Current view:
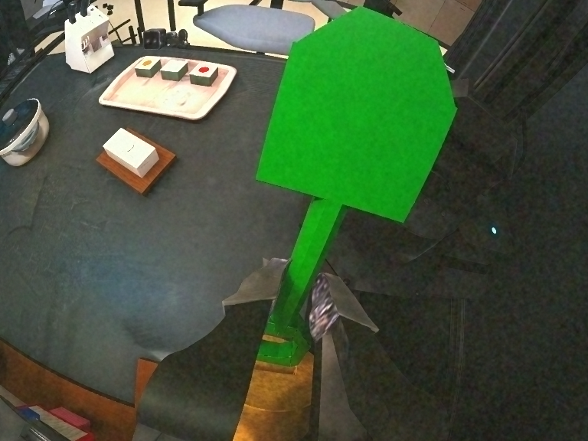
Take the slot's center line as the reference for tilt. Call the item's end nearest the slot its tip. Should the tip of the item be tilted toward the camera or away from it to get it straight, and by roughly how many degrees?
Toward the camera, 26°

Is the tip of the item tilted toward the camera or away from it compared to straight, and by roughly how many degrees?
Away from the camera, 26°

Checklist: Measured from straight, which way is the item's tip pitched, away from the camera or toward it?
The tip is pitched 26° away from the camera.

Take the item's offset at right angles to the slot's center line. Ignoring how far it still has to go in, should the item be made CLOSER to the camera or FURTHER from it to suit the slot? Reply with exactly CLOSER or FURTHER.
FURTHER

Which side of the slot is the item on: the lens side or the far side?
the lens side

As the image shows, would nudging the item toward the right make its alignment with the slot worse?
No

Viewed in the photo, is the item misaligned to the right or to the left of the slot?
Left

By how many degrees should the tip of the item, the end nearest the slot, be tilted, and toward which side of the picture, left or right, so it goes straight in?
6° to the right

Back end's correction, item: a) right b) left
b

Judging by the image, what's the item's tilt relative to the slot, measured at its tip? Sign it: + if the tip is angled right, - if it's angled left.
-6°
